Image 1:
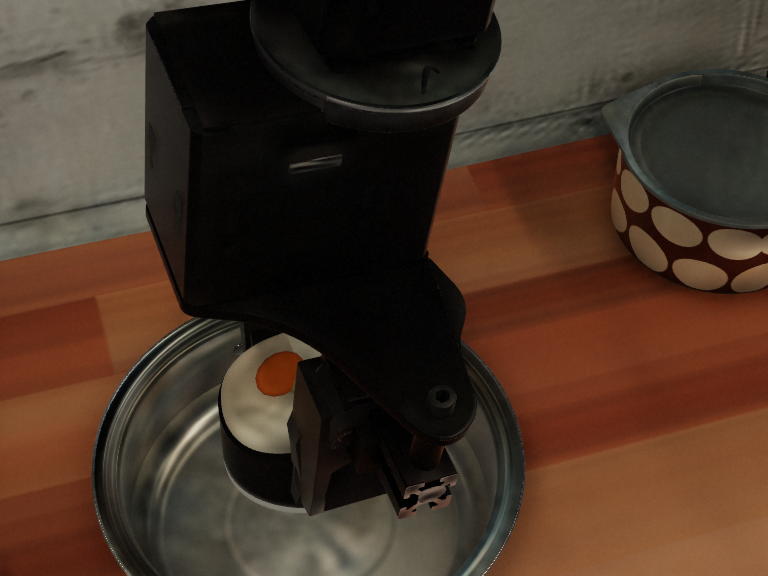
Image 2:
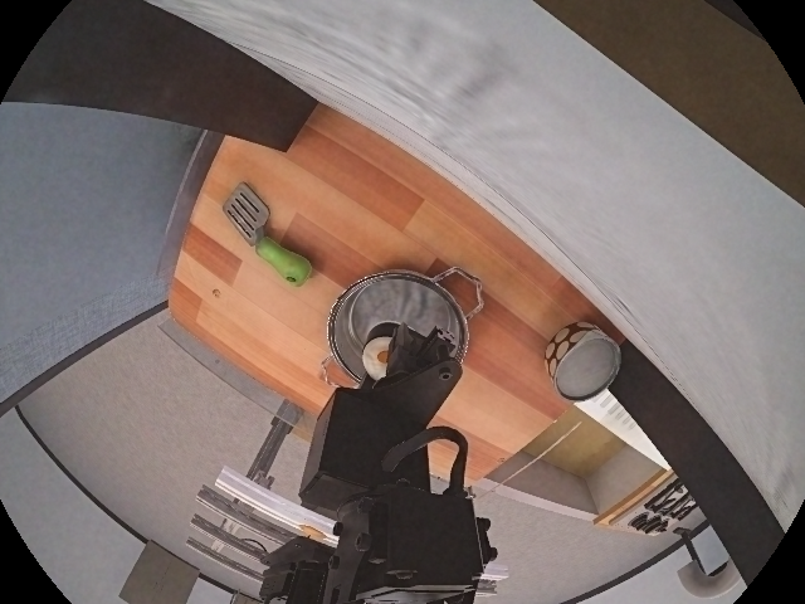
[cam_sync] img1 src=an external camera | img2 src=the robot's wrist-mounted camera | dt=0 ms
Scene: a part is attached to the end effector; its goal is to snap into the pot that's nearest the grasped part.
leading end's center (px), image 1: (307, 448)
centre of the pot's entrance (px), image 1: (309, 452)
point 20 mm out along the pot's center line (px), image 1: (308, 401)
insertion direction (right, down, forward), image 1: [-0.03, 0.65, 0.76]
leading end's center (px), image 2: (395, 342)
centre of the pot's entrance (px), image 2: (396, 341)
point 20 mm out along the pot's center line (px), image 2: (393, 356)
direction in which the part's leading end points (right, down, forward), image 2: [0.07, -0.39, 0.92]
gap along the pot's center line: 2.4 mm
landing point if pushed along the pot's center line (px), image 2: (395, 341)
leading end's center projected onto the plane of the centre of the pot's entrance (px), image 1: (308, 454)

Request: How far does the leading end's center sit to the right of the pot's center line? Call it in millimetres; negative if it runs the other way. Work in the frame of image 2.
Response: -0.7

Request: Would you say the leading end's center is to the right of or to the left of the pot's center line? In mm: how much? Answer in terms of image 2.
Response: left, 0.7 mm

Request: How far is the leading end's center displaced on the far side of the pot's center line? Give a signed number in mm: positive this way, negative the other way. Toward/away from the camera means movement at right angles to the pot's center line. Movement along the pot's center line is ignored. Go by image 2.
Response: 0.2

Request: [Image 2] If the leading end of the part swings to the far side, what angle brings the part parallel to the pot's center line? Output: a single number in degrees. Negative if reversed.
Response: 1
